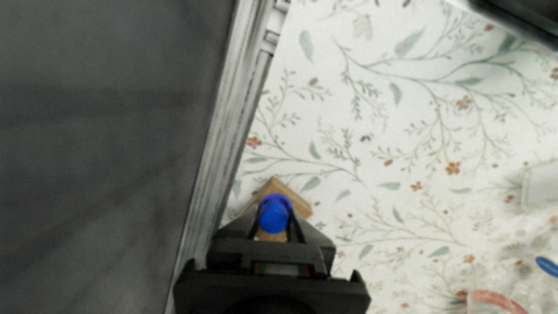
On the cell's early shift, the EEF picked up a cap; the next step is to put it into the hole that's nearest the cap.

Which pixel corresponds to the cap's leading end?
[273, 213]

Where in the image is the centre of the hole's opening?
[275, 207]

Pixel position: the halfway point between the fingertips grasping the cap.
[273, 212]

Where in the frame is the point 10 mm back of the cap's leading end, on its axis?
[273, 218]

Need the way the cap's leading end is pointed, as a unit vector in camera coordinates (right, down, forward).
[-0.02, -0.20, 0.98]

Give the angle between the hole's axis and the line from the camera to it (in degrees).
35

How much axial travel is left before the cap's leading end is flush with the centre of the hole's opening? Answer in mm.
11.5 mm

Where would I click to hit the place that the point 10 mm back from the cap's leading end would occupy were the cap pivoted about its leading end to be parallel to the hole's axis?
[273, 219]

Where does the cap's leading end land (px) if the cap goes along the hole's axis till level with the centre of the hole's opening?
[273, 207]

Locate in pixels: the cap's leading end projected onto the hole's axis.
[275, 213]

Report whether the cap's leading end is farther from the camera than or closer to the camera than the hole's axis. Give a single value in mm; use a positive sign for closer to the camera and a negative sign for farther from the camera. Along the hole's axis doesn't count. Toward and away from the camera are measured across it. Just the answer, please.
0.5
